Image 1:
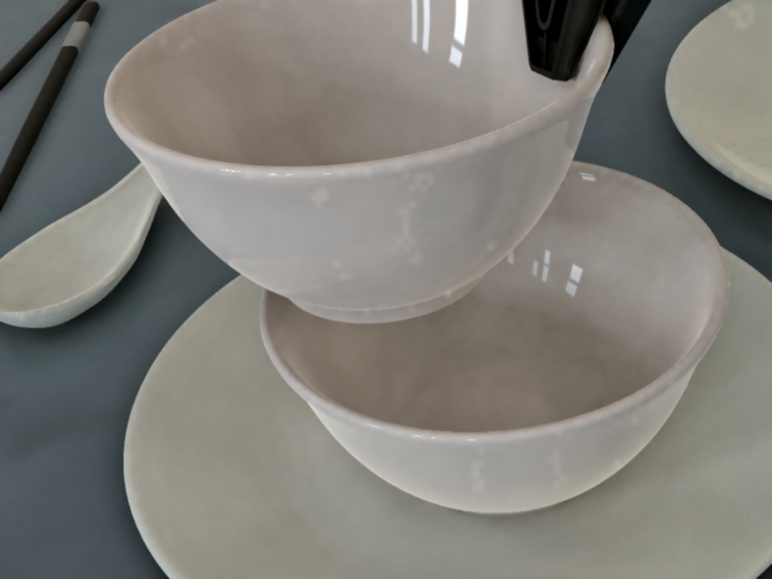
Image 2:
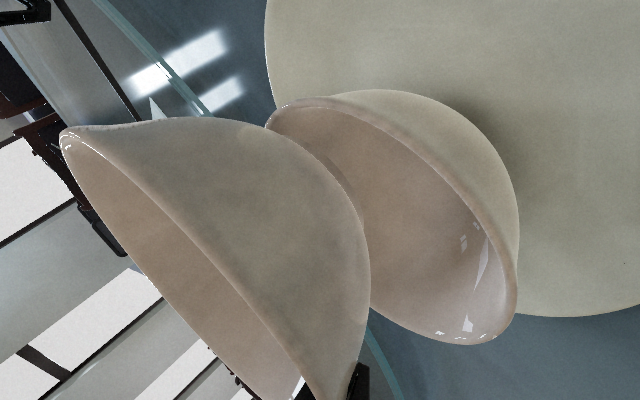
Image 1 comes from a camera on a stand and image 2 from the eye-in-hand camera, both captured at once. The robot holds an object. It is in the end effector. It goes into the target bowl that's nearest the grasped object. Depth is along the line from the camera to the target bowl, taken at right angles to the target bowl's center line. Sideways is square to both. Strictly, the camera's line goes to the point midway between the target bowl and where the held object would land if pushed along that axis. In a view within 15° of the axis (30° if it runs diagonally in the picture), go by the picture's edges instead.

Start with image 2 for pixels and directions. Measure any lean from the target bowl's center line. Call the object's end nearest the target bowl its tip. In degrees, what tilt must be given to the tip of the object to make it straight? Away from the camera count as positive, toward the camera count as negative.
-5°

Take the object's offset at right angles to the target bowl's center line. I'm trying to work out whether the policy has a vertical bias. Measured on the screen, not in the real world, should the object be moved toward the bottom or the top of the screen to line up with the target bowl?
Bottom

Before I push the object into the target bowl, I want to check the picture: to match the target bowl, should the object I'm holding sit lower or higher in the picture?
lower

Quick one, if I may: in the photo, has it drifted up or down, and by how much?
Up, 25 mm
